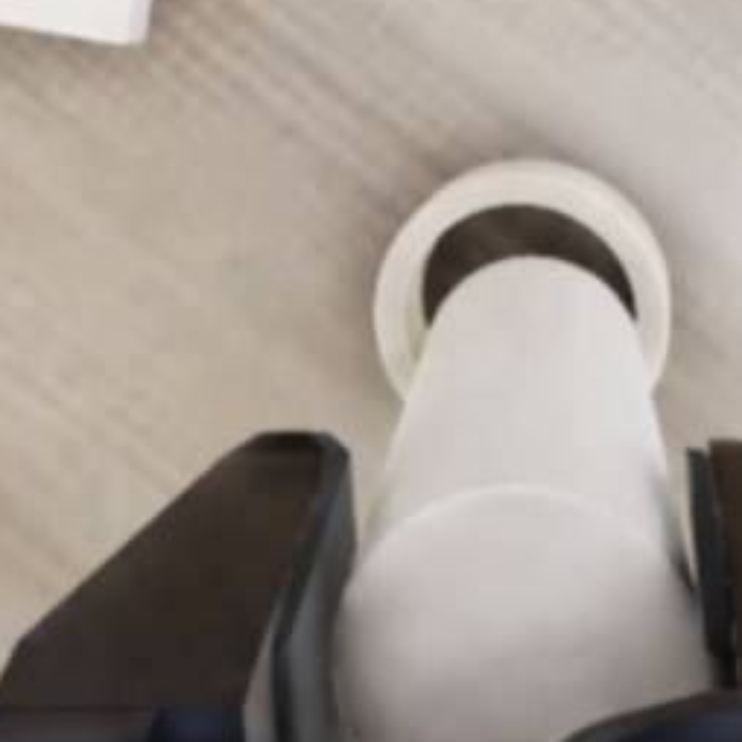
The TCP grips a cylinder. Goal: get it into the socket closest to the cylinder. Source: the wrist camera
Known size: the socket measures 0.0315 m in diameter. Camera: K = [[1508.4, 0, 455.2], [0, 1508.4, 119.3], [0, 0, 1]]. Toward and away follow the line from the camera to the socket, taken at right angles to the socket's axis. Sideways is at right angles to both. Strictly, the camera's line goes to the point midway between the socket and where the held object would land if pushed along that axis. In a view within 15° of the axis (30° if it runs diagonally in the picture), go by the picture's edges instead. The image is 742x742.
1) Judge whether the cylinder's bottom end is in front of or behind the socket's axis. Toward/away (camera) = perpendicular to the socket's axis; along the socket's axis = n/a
Behind

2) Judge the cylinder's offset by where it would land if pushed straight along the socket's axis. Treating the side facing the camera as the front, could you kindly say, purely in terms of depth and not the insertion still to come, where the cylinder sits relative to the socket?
Behind it

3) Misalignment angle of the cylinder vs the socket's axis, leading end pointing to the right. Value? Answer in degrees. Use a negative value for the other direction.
-4

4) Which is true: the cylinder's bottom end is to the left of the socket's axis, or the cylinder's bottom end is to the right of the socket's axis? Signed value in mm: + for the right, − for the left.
3.7

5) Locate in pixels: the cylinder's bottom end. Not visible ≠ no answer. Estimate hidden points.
(532, 361)

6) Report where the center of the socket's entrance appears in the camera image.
(519, 320)

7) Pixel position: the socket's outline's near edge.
(561, 210)

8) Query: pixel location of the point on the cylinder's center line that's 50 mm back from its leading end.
(524, 491)

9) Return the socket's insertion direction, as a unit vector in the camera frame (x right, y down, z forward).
[0.14, -0.10, 0.98]

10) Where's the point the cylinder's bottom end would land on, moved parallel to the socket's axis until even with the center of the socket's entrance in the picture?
(534, 355)

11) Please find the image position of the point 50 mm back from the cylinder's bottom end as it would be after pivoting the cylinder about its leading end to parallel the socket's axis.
(489, 488)
